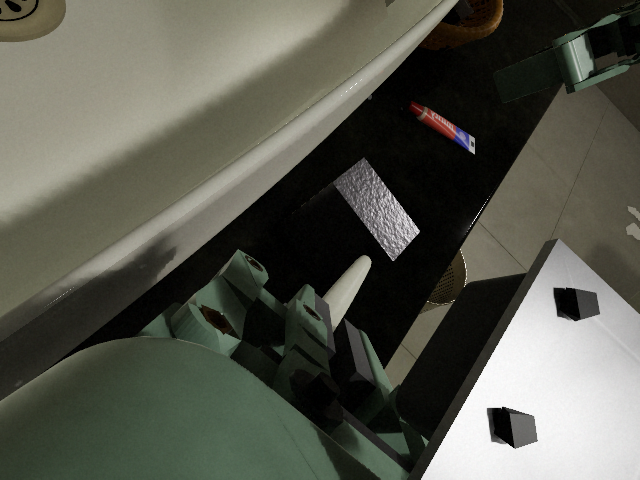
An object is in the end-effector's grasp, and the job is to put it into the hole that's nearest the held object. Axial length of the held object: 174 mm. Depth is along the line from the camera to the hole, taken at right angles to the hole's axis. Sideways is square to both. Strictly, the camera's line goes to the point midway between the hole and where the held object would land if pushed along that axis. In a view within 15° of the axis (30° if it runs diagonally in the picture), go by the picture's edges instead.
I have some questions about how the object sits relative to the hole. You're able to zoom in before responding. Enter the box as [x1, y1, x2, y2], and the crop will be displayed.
[300, 220, 410, 330]
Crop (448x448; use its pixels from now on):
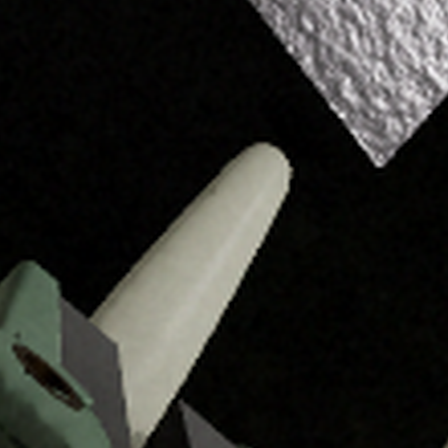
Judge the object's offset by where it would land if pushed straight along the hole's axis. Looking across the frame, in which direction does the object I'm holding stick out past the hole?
To the right.
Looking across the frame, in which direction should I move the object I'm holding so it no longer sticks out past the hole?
To the left.
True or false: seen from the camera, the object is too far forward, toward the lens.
True
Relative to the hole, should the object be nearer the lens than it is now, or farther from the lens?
Farther
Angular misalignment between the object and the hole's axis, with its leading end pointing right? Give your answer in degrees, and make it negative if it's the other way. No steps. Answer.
-6
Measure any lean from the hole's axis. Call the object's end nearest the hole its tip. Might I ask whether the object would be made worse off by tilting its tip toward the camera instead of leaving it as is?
No
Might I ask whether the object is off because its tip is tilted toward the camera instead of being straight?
No
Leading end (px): x=277, y=152
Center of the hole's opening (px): x=290, y=126
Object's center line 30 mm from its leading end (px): x=166, y=308
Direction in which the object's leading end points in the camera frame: [0.48, -0.54, 0.69]
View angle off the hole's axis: 51°
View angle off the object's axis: 44°
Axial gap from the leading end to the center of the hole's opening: 9 mm
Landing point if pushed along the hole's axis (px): x=316, y=111
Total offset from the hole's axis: 6 mm
